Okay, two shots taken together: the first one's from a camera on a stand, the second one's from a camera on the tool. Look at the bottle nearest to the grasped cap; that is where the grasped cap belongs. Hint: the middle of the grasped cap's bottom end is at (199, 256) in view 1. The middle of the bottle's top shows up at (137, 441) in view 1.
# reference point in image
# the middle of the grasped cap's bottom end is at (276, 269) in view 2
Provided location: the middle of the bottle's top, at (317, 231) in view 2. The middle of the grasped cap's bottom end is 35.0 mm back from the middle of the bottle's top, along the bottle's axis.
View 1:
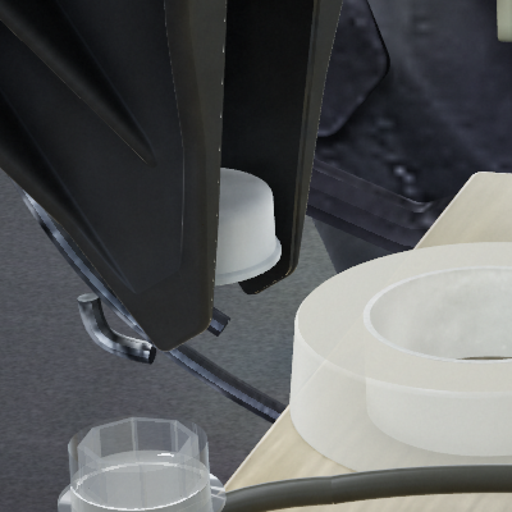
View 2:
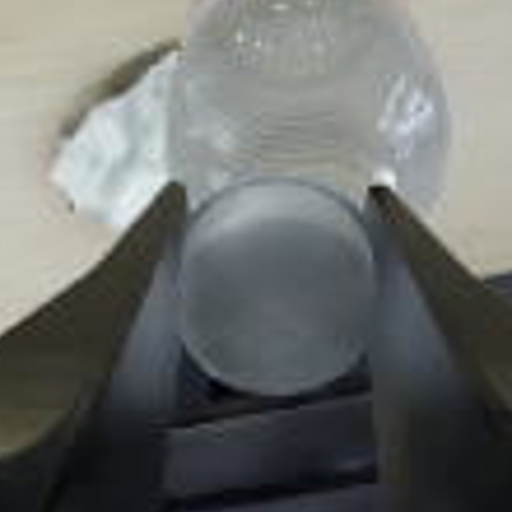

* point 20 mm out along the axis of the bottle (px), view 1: (130, 339)
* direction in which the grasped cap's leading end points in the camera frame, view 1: [0.04, 0.93, 0.36]
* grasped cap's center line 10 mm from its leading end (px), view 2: (276, 304)
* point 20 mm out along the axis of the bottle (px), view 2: (322, 287)
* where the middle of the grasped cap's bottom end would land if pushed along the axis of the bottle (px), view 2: (274, 173)
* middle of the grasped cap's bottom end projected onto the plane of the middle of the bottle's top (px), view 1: (210, 436)
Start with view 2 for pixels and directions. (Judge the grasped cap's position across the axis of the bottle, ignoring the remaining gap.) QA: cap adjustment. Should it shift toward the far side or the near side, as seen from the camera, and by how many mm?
Far side, 11.4 mm
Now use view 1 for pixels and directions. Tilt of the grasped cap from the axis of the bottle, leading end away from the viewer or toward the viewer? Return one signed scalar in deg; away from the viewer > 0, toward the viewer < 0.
1
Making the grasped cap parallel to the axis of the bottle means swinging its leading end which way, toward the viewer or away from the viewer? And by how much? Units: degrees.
1° toward
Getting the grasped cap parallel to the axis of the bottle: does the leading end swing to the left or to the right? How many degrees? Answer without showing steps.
1° right
